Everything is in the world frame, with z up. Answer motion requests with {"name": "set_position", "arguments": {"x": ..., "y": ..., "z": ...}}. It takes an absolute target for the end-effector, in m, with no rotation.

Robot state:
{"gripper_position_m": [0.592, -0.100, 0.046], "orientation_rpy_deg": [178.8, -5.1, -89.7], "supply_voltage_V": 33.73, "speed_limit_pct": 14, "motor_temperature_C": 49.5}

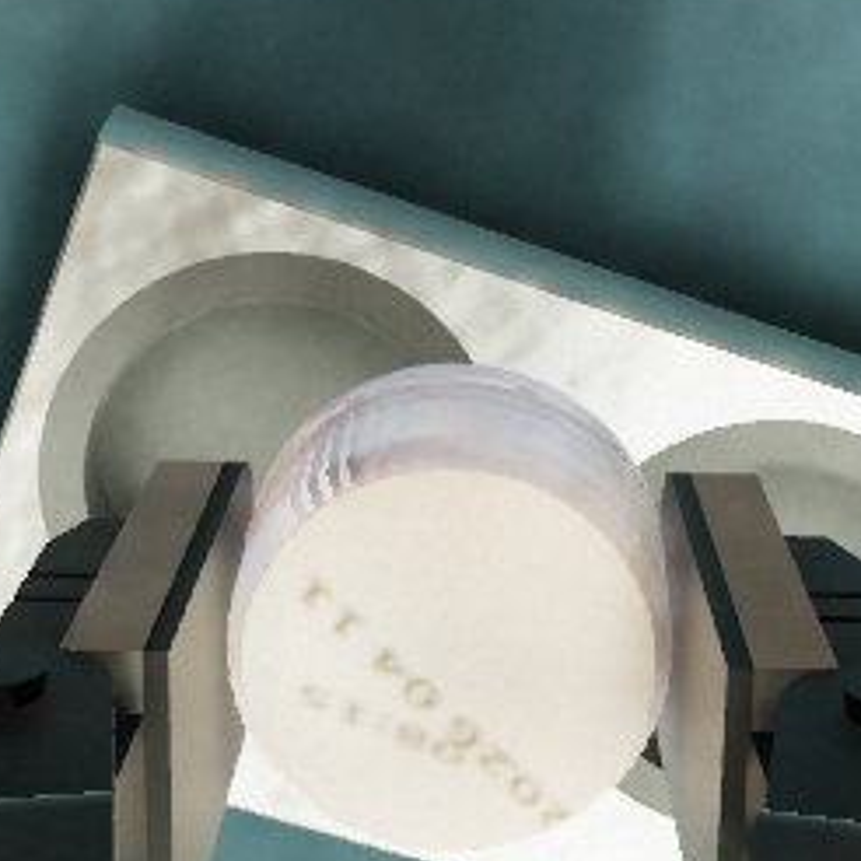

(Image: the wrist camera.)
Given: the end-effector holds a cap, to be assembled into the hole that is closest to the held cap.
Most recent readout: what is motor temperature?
49.5 C
